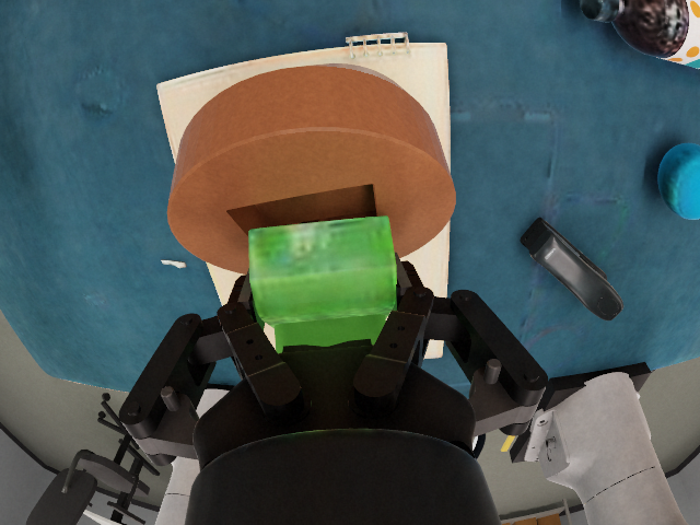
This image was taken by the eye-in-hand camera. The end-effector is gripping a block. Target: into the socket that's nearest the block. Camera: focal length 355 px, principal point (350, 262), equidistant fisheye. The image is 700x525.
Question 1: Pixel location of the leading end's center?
(322, 246)

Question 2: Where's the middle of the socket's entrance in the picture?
(313, 230)

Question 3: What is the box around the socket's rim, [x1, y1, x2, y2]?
[225, 183, 381, 263]

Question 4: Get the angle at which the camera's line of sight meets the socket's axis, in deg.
62°

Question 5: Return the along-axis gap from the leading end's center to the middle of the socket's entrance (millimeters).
3 mm

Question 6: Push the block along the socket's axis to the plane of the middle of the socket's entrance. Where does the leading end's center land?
(321, 240)

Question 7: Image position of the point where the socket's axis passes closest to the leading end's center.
(313, 235)

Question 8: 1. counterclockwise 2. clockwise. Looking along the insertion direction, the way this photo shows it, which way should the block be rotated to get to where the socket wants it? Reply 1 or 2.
1

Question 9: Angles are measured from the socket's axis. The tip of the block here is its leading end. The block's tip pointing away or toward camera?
toward

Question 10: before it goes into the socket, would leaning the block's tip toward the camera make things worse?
yes

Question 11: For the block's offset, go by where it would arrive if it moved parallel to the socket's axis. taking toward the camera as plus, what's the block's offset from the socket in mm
-13 mm

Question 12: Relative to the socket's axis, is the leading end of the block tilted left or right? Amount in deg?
0°

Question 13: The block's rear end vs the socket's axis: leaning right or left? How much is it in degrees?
0°
